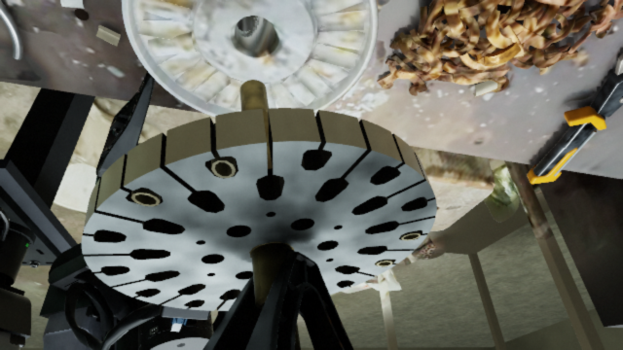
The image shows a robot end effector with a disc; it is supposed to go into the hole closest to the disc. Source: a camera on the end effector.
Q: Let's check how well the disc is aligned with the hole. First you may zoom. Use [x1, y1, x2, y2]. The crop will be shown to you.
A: [180, 0, 390, 210]
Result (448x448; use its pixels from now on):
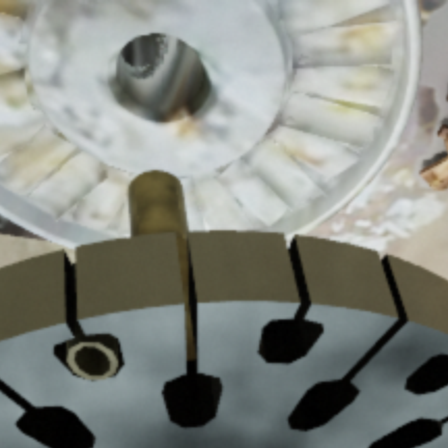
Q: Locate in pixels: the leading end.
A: x=155, y=191
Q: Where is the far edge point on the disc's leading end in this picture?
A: x=154, y=212
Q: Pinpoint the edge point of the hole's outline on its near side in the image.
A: x=162, y=34
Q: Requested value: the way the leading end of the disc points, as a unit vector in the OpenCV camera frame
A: [-0.16, -0.80, 0.58]
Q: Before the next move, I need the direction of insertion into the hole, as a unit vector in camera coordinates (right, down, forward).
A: [-0.04, -0.81, 0.59]
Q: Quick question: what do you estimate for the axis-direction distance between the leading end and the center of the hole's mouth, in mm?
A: 33.4 mm
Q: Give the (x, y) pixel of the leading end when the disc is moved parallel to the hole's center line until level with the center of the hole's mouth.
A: x=161, y=103
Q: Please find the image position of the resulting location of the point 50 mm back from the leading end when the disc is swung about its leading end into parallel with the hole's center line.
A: x=144, y=359
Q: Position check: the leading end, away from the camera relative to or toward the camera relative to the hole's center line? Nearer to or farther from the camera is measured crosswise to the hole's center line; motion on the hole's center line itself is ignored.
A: Away
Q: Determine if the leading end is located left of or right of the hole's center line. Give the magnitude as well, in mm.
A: Right, 0.9 mm
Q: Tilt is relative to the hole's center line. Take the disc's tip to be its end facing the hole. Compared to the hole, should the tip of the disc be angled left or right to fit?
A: Right.
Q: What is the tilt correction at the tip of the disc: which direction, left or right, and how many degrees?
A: Right, 7°
